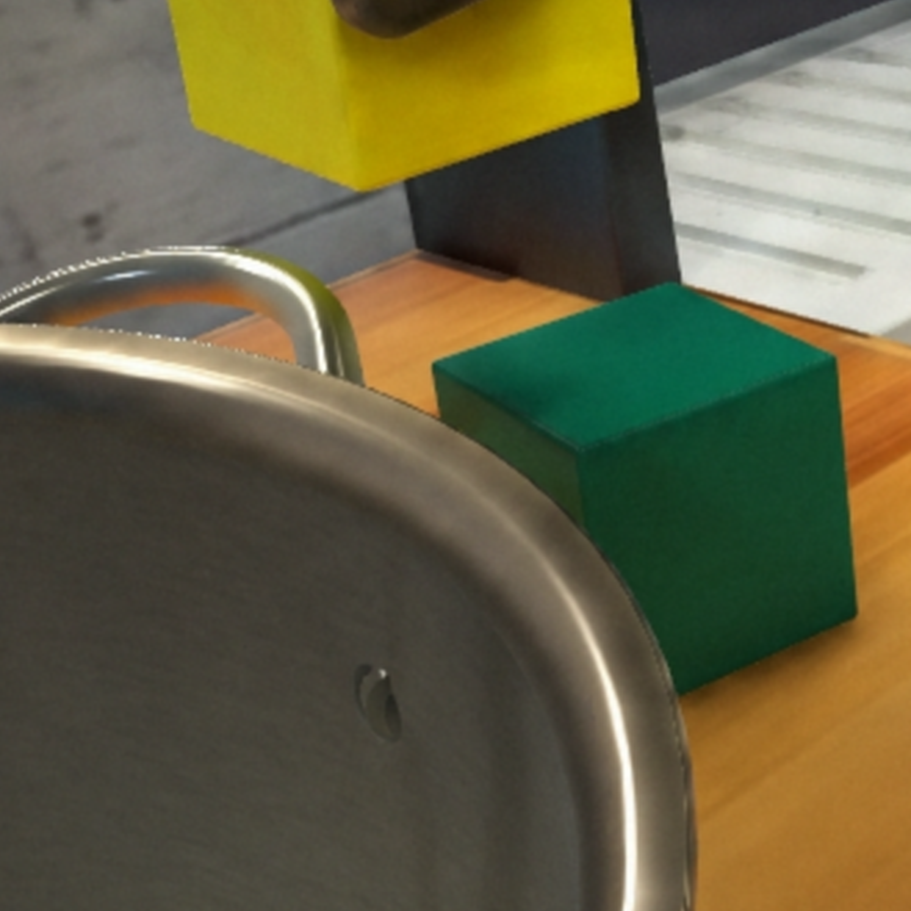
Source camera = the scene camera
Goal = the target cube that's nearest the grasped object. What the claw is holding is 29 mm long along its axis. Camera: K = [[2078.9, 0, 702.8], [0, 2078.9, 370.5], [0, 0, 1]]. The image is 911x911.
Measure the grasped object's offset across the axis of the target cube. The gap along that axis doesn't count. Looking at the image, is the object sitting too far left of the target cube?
Yes
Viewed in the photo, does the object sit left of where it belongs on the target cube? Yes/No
Yes
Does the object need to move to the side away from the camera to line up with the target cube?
Yes
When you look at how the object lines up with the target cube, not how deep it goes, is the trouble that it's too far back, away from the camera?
No
